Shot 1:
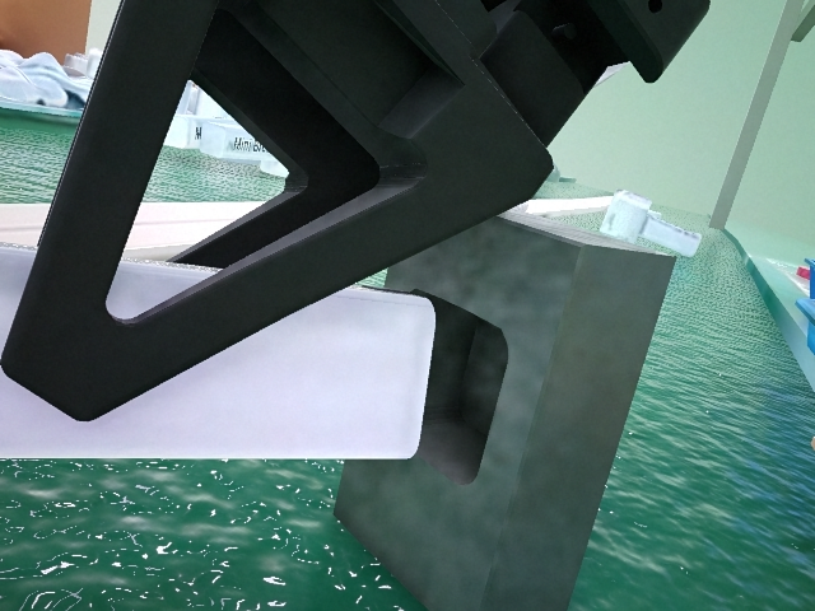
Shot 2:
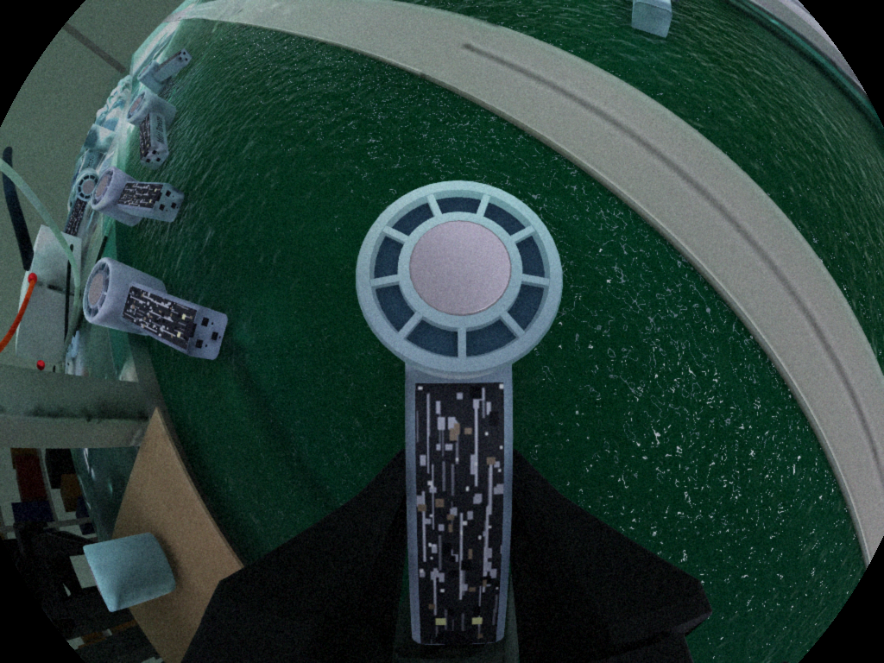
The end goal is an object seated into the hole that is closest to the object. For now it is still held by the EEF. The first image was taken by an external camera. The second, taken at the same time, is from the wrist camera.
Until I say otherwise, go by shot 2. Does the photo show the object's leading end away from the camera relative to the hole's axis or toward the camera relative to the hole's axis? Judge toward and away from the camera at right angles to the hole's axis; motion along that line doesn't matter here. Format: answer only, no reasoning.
toward

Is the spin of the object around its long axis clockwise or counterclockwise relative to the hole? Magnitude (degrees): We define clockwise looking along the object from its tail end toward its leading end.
counterclockwise, 11°

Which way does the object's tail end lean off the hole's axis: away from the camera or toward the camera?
toward

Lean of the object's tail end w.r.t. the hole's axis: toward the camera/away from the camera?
toward

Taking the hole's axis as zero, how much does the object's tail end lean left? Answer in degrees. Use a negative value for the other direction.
-12
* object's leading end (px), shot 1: (391, 366)
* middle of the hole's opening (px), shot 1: (436, 382)
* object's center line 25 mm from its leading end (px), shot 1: (270, 358)
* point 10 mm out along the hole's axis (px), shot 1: (397, 384)
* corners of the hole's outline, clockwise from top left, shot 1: (405, 281), (515, 333), (472, 496), (373, 421)
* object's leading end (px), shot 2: (457, 620)
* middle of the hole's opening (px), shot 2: (444, 632)
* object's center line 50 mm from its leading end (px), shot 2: (458, 502)
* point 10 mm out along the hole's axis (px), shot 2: (438, 613)
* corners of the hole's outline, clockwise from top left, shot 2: (415, 611), (491, 606), (482, 657), (390, 657)
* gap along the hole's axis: 6.9 mm
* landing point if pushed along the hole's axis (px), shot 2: (461, 632)
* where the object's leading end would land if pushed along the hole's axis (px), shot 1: (417, 366)
